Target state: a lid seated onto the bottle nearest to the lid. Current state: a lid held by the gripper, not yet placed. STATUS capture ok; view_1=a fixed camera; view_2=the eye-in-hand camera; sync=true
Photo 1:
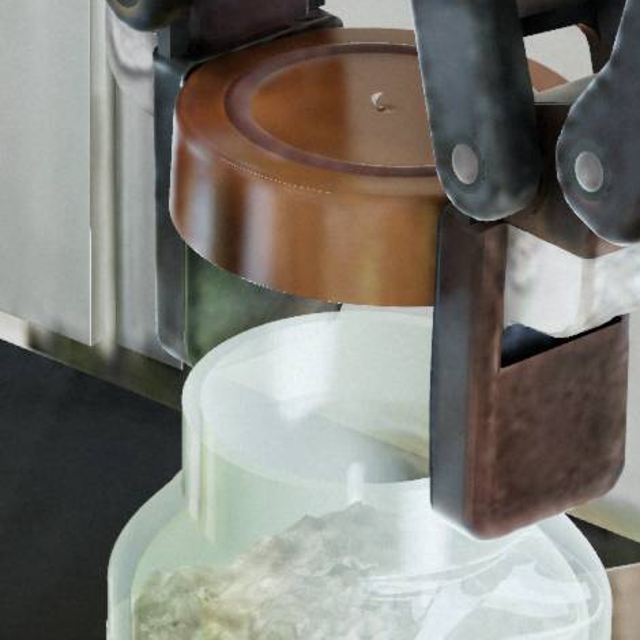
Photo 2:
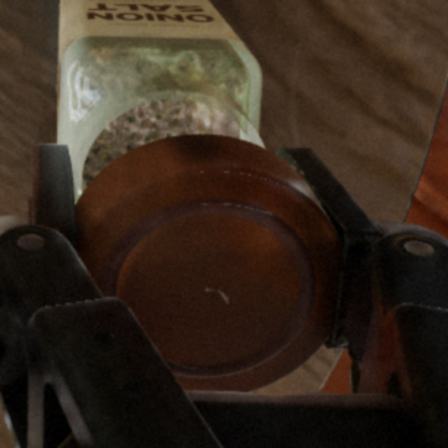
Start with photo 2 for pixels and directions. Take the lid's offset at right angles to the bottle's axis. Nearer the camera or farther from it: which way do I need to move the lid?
Nearer the camera.
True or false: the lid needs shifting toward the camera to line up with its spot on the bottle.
True
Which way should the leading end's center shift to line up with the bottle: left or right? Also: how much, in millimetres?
0.4 mm left
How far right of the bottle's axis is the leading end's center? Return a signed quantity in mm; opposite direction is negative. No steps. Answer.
0.4
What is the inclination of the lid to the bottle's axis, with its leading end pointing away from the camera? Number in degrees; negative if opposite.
-4
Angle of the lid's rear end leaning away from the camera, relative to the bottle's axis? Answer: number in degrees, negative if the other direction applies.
4
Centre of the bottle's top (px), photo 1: (362, 399)
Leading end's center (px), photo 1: (381, 214)
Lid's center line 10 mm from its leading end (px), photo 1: (386, 127)
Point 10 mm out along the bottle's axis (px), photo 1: (364, 317)
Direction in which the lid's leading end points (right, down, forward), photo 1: [-0.06, 0.90, 0.42]
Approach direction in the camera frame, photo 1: [-0.03, 0.88, 0.48]
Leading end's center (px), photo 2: (193, 250)
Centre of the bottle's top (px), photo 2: (170, 183)
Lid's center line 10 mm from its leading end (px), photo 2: (204, 284)
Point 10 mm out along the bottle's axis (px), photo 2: (177, 205)
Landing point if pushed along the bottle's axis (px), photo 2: (177, 198)
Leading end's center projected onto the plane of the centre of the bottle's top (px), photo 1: (377, 383)
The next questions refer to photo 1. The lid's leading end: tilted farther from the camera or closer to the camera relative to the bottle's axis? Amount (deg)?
4° closer
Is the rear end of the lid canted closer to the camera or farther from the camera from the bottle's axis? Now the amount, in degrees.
4° farther
